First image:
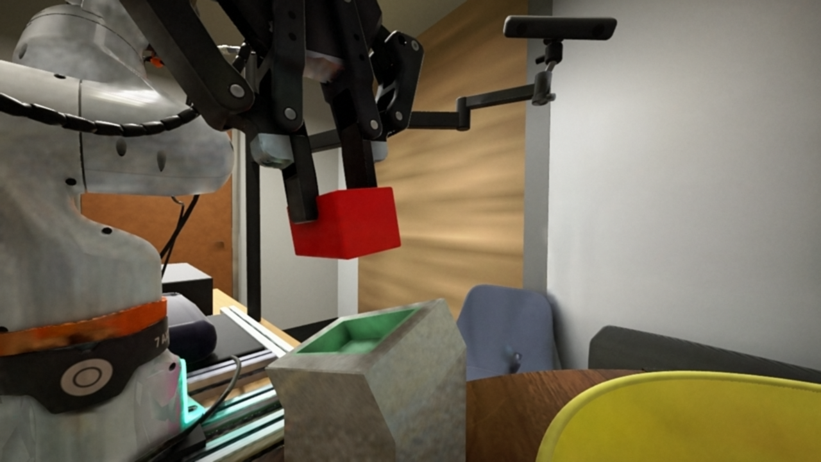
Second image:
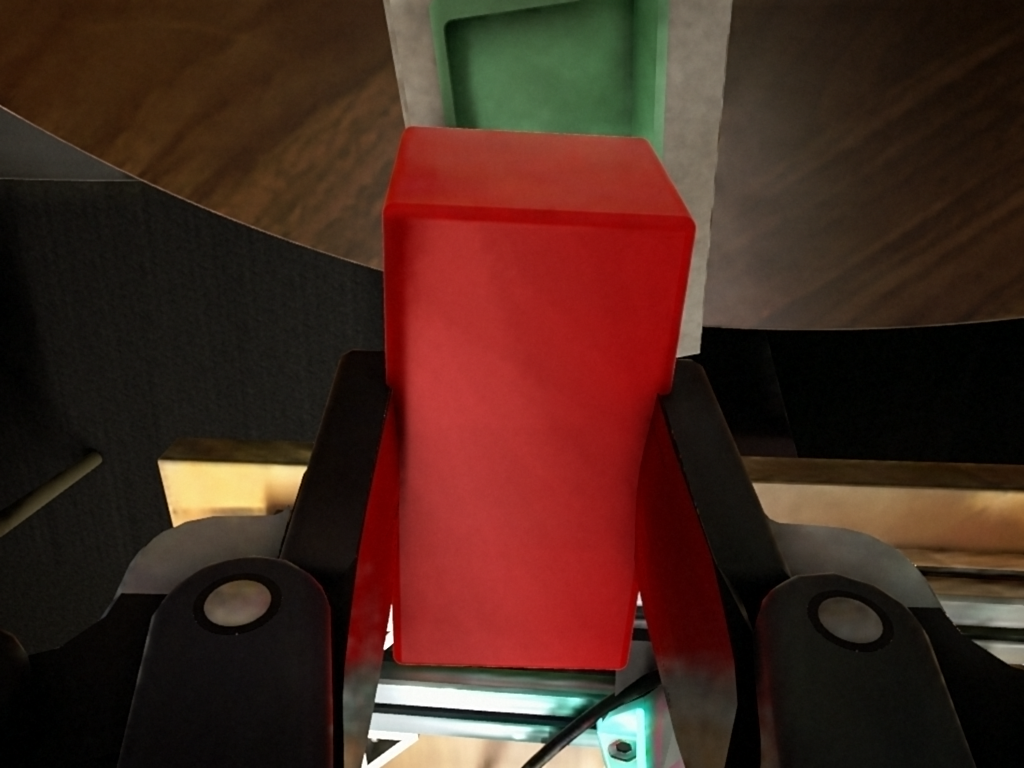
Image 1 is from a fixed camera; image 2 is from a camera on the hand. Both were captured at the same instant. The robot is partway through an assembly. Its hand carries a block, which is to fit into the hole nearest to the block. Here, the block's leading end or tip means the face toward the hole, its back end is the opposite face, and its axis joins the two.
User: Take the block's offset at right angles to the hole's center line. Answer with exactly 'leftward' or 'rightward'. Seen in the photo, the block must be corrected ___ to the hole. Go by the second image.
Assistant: rightward
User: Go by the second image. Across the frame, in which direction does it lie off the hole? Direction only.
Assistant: left
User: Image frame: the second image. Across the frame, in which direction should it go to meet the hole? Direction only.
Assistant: right
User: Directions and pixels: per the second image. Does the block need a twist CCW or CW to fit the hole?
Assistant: It needs a 9° twist CCW.
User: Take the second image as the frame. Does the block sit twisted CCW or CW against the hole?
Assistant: It sits twisted 9° CW.
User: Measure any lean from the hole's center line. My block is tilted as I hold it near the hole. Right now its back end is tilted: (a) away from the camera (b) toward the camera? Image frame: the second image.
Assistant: b
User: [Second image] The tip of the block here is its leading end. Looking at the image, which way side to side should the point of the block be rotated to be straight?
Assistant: Left
